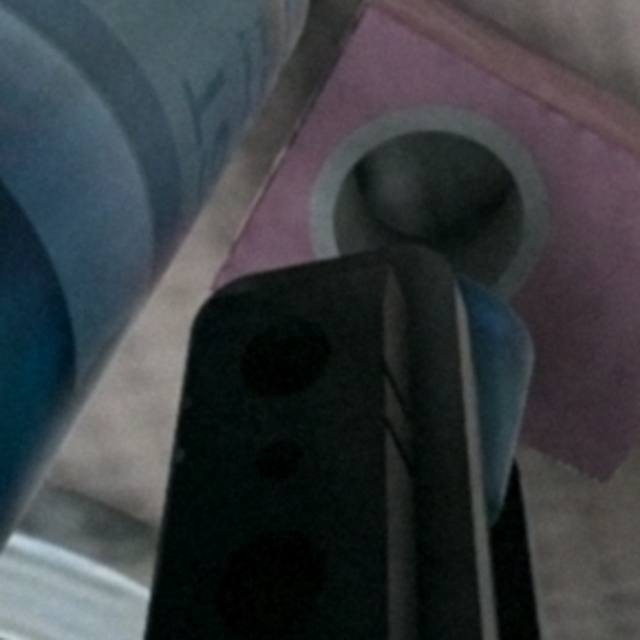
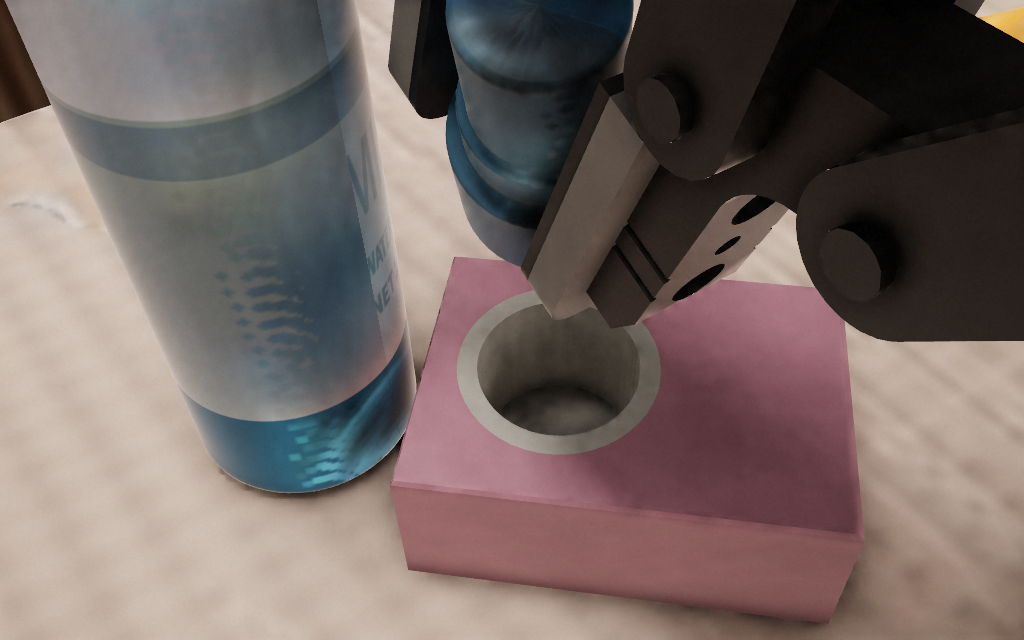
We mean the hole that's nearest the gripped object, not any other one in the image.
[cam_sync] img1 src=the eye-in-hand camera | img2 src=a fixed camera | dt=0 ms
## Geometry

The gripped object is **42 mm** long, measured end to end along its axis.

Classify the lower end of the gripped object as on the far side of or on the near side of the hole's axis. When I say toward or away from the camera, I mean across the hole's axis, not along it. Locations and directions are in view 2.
Far side
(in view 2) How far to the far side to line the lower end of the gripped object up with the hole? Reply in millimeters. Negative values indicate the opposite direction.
-4.0
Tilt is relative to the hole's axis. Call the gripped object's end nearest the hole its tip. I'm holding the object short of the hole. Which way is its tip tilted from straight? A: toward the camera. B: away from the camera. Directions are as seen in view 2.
B
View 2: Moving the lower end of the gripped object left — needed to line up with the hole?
No
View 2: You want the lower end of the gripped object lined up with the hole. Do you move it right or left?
Right
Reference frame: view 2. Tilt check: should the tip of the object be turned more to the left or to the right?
left
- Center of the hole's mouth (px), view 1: (428,223)
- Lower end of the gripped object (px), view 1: (416,331)
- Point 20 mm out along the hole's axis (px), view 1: (417,304)
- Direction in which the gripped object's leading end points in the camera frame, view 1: [0.22, -0.72, 0.66]
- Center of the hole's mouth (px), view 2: (558,364)
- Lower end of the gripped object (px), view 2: (552,183)
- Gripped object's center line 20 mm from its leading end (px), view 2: (546,106)
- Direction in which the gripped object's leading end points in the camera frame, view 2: [0.07, 0.29, 0.95]
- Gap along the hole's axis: 31.8 mm
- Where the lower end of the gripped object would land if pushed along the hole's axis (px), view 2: (552,345)
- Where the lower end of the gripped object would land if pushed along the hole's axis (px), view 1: (433,195)
